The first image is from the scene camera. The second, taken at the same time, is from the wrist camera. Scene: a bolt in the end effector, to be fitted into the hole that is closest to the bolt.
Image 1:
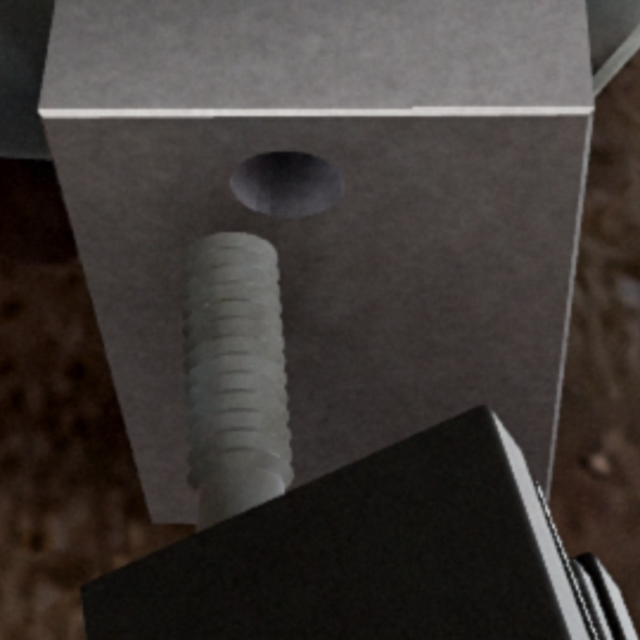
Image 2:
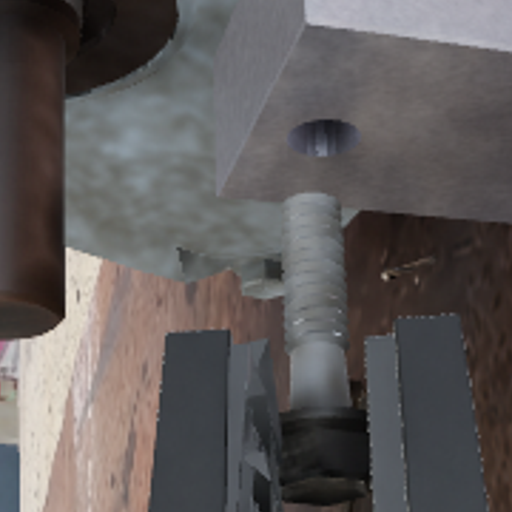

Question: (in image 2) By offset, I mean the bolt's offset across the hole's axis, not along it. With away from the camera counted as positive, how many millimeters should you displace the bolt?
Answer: -3.9 mm

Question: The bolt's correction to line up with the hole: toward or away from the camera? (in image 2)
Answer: Toward

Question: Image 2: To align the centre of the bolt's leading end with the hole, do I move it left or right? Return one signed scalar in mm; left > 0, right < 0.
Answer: -2.1

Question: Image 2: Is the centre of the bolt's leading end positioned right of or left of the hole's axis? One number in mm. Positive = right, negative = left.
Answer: -2.1

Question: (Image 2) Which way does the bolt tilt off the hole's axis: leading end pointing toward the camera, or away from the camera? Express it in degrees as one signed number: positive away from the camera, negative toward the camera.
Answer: 6.4

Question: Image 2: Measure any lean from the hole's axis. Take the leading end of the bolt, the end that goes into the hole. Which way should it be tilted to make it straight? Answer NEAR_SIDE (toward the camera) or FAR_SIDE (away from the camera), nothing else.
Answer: NEAR_SIDE
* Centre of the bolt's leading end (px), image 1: (229, 261)
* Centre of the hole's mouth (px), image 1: (287, 184)
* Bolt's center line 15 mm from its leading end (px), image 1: (237, 426)
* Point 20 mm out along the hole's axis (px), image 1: (277, 401)
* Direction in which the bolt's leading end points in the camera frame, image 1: [-0.08, -0.75, 0.66]
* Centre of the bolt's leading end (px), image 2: (310, 209)
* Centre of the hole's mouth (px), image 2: (323, 138)
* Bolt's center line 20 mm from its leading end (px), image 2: (317, 353)
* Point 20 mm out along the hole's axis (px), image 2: (332, 286)
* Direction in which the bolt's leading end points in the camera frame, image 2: [-0.01, -0.85, 0.53]
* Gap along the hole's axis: 7.9 mm
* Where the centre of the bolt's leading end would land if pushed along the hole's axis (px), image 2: (308, 153)
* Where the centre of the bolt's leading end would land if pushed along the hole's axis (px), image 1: (234, 179)

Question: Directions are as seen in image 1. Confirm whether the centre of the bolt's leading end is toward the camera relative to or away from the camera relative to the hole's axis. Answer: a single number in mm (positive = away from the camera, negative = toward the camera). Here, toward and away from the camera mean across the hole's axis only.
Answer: -0.3
